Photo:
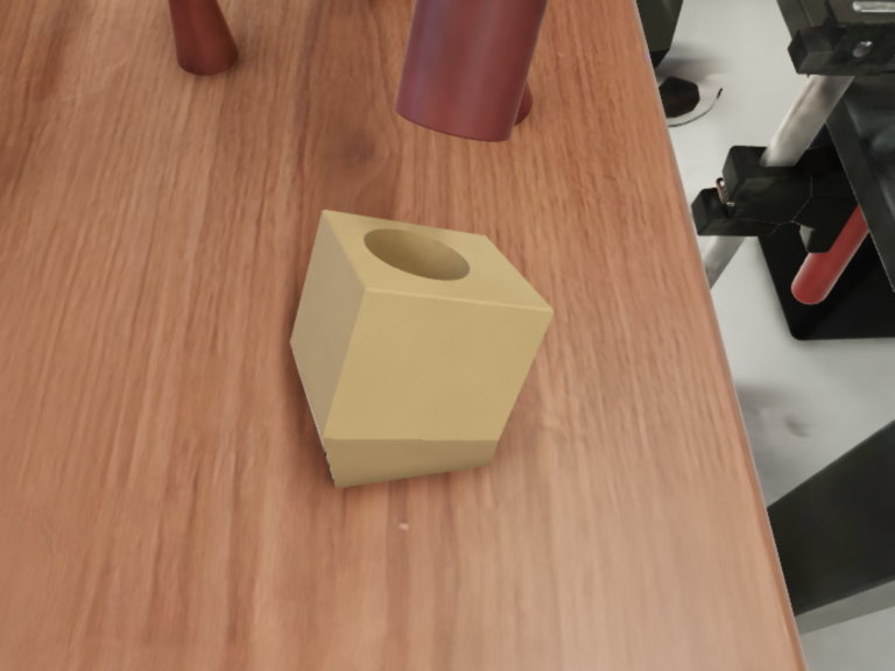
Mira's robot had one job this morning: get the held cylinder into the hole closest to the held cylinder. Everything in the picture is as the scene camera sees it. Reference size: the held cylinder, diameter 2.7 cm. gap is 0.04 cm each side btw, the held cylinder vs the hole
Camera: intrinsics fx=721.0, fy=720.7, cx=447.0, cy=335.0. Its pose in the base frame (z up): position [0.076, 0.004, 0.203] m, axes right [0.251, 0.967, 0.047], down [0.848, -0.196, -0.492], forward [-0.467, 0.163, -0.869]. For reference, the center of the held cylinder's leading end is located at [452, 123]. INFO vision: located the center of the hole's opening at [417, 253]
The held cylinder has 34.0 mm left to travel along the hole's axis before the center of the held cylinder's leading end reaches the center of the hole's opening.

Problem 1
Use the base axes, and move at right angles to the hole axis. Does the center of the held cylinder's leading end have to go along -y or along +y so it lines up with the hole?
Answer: +y
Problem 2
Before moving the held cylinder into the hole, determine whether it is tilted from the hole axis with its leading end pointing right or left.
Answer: Right
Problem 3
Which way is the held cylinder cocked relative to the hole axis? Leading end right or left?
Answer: Right
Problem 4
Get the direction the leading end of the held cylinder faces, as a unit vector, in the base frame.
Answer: [0.46, -0.32, -0.83]
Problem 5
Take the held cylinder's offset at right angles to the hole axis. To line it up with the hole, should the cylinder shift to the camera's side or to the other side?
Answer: the other side
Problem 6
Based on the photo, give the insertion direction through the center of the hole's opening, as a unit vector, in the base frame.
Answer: [0.43, -0.39, -0.82]
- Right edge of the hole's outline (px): [470, 270]
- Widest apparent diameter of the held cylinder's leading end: 120 px
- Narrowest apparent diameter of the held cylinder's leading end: 24 px
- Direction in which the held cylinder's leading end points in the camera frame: [-0.23, 0.86, 0.46]
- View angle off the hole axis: 69 deg
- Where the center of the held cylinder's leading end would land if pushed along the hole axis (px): [410, 257]
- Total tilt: 4 deg
